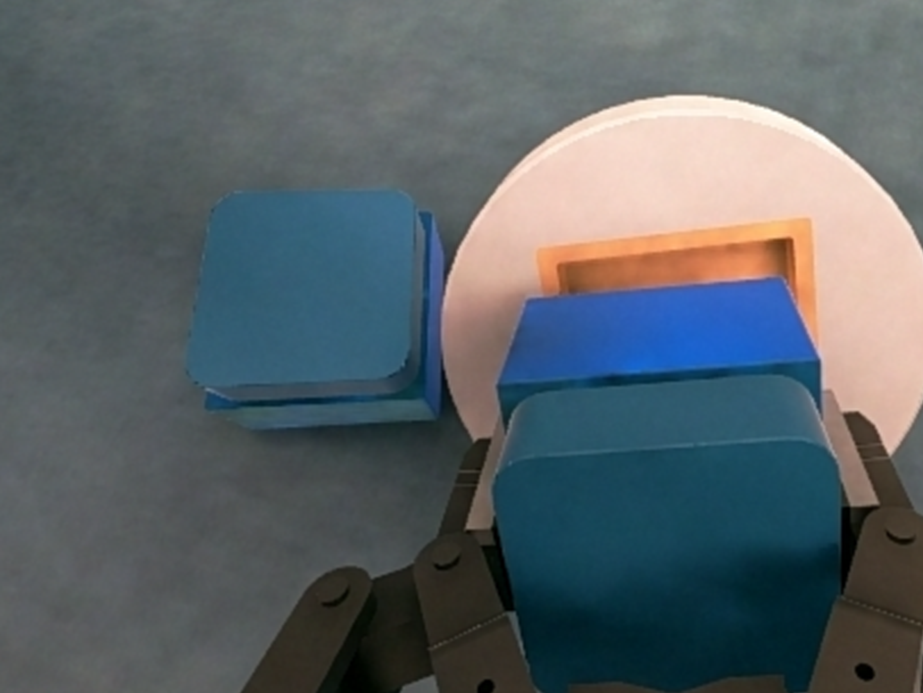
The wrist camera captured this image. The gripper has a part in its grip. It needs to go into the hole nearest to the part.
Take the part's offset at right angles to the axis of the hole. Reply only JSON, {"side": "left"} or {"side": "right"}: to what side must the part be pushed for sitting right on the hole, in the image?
{"side": "right"}

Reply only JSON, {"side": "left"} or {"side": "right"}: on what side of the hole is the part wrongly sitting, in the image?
{"side": "left"}
